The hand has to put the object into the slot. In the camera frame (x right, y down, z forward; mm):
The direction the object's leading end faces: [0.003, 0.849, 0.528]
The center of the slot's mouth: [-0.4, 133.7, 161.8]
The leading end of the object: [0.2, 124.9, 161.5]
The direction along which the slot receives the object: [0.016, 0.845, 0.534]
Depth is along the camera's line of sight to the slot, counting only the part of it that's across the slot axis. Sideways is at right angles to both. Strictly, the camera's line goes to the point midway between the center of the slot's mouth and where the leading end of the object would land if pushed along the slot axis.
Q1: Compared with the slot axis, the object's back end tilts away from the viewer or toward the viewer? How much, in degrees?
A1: 0 degrees
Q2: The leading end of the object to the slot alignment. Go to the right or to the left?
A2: Left
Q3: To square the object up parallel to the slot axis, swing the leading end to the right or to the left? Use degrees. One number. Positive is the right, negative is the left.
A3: +1
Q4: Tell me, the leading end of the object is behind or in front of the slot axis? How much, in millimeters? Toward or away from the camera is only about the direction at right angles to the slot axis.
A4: Behind, 4.4 mm
